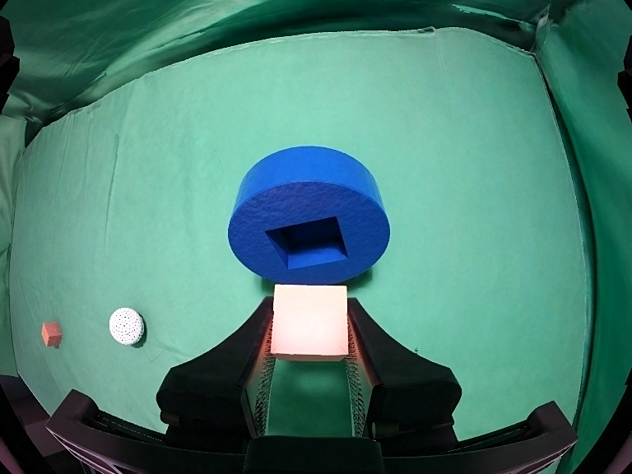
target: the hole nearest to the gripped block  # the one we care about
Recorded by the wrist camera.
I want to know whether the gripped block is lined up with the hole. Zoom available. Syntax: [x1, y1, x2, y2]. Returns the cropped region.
[200, 180, 400, 380]
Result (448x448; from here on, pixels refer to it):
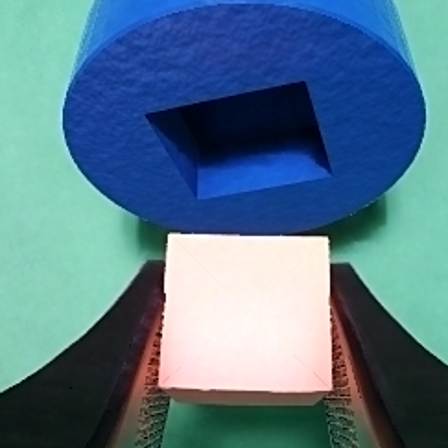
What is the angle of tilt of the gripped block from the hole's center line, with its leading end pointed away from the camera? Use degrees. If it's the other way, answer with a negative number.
-9.4
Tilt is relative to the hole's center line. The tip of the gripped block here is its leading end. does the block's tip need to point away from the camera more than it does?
yes
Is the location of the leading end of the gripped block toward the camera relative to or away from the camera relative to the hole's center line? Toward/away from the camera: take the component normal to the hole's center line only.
Away
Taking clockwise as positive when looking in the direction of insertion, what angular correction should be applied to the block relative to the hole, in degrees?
-16.3°
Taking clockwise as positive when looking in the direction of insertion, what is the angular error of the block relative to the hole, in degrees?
16.3°
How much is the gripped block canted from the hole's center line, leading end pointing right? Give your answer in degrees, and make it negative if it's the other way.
2.2
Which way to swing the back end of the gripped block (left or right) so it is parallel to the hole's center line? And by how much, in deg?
Right, 2.2°
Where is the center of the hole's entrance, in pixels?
(244, 147)
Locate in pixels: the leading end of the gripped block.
(247, 260)
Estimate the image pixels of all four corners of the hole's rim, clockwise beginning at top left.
(144, 114), (305, 80), (333, 176), (197, 200)
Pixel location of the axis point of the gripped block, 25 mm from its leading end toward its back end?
(245, 376)
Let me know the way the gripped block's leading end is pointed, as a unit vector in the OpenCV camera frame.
[0.01, -0.85, 0.52]
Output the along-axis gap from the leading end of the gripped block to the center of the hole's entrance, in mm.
28 mm
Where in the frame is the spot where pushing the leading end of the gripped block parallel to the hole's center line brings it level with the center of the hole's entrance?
(245, 155)
